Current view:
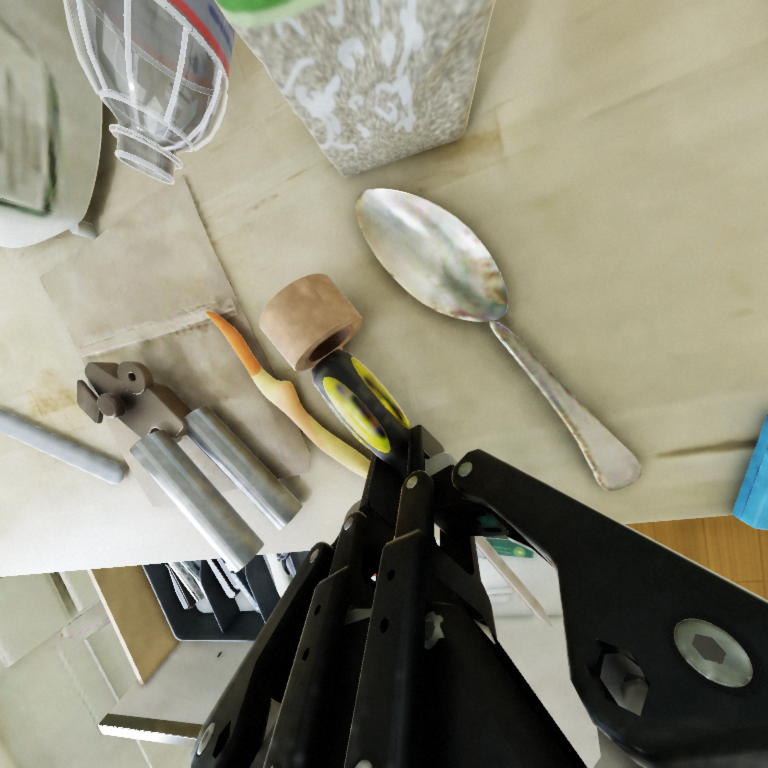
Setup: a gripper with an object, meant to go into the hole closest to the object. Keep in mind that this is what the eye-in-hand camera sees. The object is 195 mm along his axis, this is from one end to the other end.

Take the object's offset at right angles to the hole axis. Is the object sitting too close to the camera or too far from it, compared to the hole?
Too far
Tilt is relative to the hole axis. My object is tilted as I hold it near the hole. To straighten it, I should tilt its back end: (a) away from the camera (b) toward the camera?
b
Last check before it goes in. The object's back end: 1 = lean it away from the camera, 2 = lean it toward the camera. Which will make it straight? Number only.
2
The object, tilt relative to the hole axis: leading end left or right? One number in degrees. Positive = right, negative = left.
-1
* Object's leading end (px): (324, 358)
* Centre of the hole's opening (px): (330, 345)
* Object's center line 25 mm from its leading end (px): (356, 396)
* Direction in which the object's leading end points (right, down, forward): [-0.64, -0.76, -0.08]
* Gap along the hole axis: 2.7 mm
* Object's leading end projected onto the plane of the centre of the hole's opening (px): (320, 354)
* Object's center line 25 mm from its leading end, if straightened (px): (355, 397)
